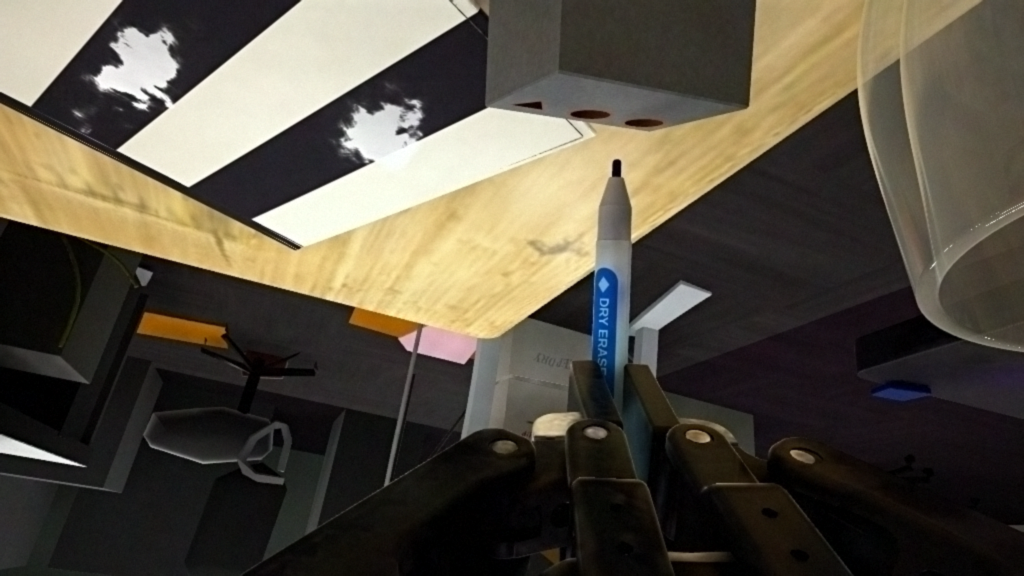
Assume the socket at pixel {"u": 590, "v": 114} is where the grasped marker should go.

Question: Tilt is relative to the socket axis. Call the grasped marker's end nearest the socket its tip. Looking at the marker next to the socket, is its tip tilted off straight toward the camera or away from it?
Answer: Its tip is tilted off away from the camera.

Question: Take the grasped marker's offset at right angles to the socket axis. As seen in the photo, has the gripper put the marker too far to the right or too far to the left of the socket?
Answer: It has put it too far to the right.

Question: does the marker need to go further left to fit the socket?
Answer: yes

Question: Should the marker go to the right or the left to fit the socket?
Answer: It should go to the left.
